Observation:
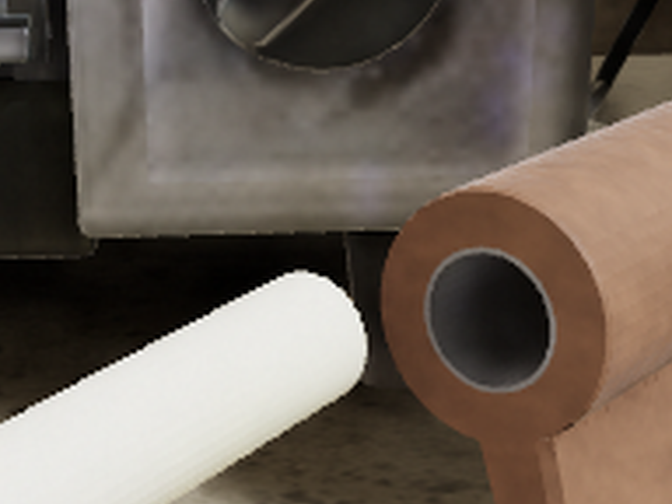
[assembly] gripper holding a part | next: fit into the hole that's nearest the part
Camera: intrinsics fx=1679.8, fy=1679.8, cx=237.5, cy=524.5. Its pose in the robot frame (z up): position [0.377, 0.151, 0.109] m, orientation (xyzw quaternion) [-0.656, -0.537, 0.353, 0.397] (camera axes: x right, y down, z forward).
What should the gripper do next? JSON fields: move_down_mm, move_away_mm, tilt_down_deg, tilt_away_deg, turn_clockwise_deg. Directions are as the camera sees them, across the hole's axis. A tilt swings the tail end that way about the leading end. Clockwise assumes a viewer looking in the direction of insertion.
{"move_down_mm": 5.2, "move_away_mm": -3.9, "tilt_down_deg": -3, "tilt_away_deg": -3, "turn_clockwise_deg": 0}
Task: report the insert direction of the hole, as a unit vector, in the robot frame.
[-0.65, 0.76, 0.00]
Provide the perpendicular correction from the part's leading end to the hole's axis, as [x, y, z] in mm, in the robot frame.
[4.6, 4.0, -2.4]
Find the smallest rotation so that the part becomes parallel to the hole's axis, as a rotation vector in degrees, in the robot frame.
[-3, -3, 1]
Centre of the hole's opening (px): (488, 321)
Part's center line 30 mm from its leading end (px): (49, 483)
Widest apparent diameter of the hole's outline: 140 px
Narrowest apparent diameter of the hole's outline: 114 px
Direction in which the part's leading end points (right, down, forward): [0.64, -0.42, 0.65]
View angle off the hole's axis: 35.9°
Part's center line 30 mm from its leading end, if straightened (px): (49, 456)
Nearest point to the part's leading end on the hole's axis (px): (391, 371)
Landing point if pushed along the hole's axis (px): (425, 280)
